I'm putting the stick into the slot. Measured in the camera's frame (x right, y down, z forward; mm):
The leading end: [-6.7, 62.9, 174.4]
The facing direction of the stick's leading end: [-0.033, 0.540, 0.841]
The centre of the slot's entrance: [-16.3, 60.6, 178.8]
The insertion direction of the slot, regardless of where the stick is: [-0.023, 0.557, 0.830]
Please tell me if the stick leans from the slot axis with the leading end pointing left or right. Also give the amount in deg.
1° left
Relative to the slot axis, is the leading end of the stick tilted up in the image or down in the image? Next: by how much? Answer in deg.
1° up
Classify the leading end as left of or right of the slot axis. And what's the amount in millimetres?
9.5 mm right
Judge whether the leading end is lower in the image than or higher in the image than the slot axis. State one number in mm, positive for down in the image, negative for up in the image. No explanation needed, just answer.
4.4
